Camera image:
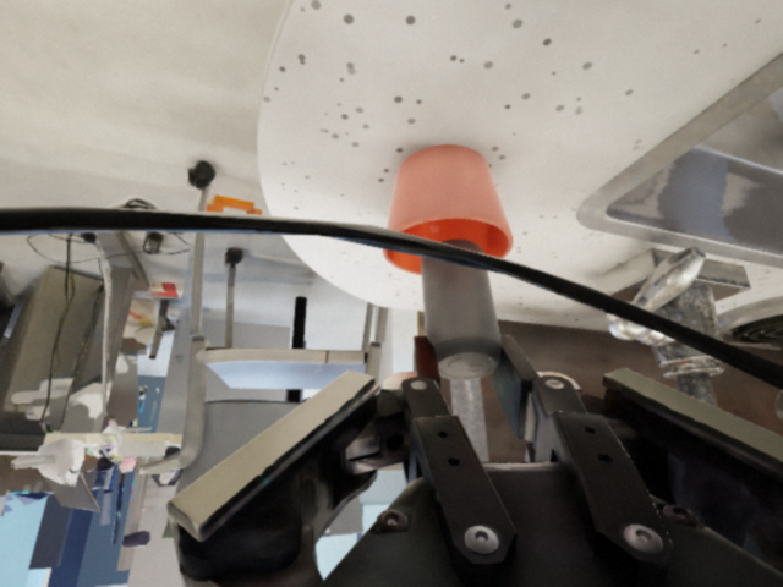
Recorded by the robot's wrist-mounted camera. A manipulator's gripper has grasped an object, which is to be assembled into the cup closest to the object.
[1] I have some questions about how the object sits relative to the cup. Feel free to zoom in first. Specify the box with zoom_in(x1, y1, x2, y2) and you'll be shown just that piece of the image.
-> zoom_in(330, 170, 580, 420)
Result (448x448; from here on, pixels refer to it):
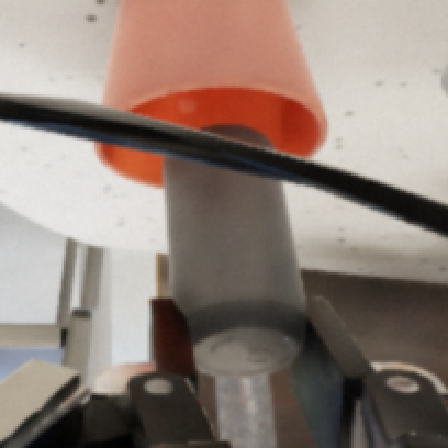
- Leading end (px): (218, 158)
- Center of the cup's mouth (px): (209, 145)
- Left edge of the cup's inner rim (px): (102, 153)
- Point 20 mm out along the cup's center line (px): (213, 220)
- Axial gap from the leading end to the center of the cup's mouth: 0.0042 m
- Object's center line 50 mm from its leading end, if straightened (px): (232, 362)
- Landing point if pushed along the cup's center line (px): (217, 143)
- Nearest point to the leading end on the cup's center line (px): (210, 160)
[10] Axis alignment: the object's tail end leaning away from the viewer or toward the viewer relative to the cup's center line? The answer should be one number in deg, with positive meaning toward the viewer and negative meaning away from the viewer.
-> 15
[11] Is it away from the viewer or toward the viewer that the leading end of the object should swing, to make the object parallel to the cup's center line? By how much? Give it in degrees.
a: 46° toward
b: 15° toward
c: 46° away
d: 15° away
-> b
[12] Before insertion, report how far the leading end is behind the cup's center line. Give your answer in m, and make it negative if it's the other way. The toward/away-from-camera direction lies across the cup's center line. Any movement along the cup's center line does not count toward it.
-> -0.0008
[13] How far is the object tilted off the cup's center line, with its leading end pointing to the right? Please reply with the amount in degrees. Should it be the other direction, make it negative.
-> -3
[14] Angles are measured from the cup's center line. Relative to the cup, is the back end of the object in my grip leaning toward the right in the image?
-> Yes
